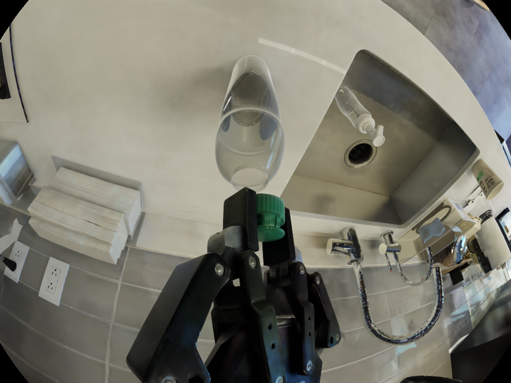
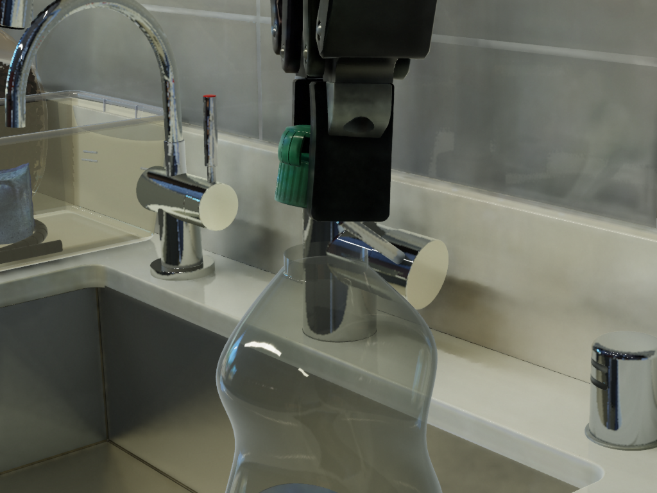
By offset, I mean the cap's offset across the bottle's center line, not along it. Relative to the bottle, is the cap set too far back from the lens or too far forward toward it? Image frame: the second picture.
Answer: Too far back from the lens, 13 mm.
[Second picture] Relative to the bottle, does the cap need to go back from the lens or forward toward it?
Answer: Forward toward the lens, 13 mm.
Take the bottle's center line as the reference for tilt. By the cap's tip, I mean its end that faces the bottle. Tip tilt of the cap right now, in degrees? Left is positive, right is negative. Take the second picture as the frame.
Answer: +9°
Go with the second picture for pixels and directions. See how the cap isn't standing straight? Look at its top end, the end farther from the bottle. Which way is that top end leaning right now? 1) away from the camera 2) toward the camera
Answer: 1
